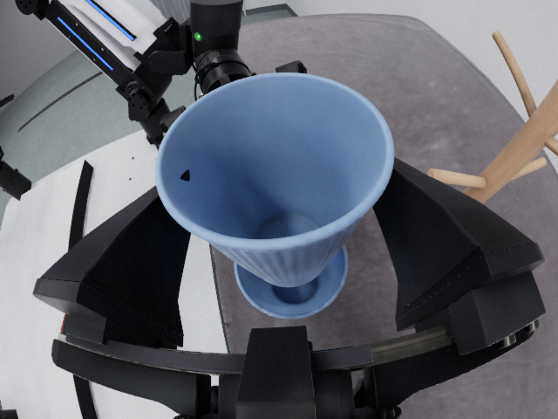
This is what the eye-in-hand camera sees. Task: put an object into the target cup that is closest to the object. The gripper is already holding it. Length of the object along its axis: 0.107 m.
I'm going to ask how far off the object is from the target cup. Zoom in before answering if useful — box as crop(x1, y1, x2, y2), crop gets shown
crop(160, 80, 440, 360)
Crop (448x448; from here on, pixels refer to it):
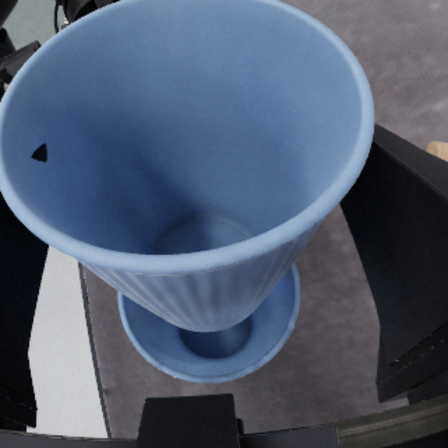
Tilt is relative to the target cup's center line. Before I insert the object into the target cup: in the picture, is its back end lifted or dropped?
Lifted
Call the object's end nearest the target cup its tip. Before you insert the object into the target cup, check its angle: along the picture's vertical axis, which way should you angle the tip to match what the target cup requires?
Up
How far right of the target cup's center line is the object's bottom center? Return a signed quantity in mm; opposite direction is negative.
-0.7
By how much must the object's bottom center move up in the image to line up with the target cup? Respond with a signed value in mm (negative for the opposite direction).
-7.6
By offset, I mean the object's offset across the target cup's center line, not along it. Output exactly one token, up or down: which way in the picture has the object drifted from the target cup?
up
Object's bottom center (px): [206, 270]
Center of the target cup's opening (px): [208, 289]
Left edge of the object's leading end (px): [143, 271]
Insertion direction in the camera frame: [0.09, 0.42, 0.90]
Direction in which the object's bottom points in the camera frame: [0.10, 0.50, 0.86]
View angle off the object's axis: 21 deg
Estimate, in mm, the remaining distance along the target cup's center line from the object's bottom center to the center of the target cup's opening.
Hard to tell when looking along the axis: about 0 to 7 mm. A look from the side would help.
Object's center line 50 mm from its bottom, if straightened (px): [198, 228]
